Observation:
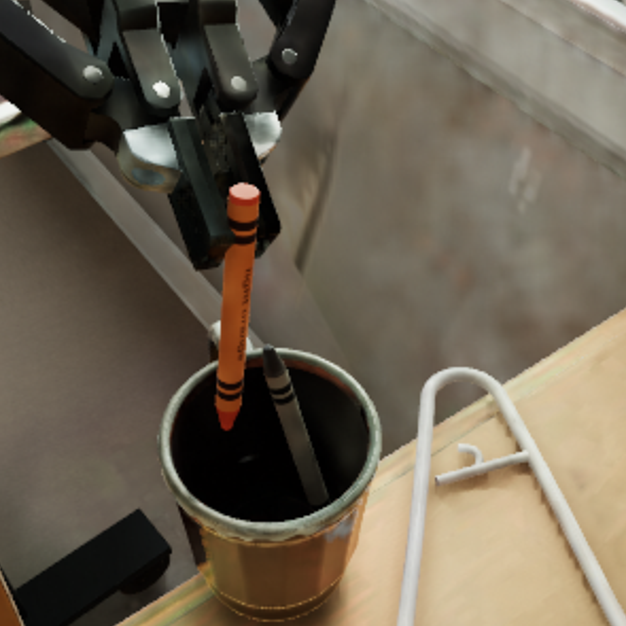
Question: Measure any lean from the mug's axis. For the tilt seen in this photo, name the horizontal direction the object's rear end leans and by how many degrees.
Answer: Right, 7°

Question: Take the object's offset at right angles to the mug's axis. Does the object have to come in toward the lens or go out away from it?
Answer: in

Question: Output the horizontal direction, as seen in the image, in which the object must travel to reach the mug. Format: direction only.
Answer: right

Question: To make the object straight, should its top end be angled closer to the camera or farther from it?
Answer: It should be angled closer to the camera.

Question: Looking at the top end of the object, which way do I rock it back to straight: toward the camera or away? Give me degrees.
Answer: Toward the camera, 8°
